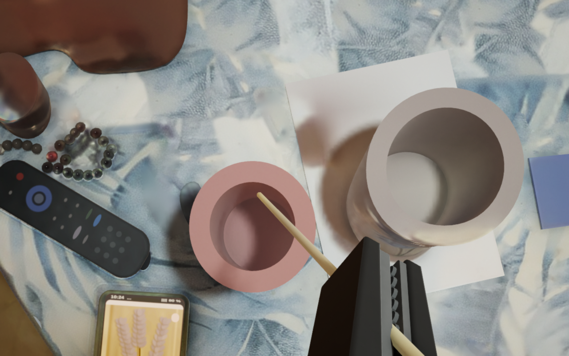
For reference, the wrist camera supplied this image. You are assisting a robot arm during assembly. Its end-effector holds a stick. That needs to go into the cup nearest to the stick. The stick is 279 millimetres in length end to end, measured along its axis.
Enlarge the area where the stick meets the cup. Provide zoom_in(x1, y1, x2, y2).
zoom_in(140, 70, 380, 310)
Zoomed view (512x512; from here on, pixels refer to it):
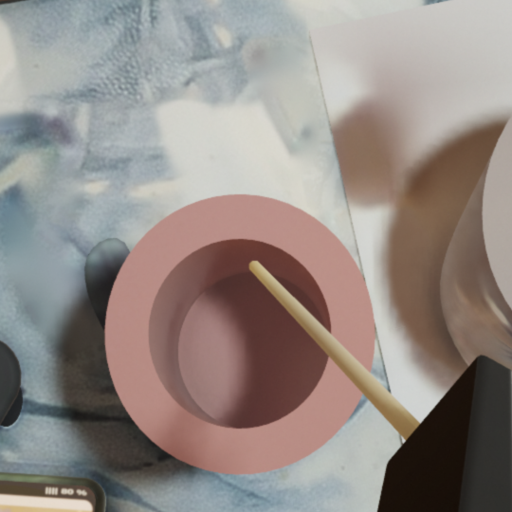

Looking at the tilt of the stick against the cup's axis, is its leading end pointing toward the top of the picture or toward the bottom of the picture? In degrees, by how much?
up, 11°

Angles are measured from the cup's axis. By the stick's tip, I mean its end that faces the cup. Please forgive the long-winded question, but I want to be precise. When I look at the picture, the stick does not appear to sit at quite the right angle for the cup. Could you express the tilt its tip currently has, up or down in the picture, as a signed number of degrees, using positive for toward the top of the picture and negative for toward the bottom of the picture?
+11°

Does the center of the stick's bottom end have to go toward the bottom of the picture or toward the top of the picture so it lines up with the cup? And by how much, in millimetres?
down, 18 mm

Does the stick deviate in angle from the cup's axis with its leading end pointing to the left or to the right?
left

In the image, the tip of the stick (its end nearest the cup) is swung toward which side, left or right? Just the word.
left

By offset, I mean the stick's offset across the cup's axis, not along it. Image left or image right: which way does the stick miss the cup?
Image right

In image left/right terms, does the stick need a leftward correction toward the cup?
Yes
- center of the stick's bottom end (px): (254, 266)
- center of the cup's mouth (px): (240, 333)
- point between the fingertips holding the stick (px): (490, 460)
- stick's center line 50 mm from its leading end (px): (279, 291)
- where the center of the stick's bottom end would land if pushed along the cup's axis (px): (257, 272)
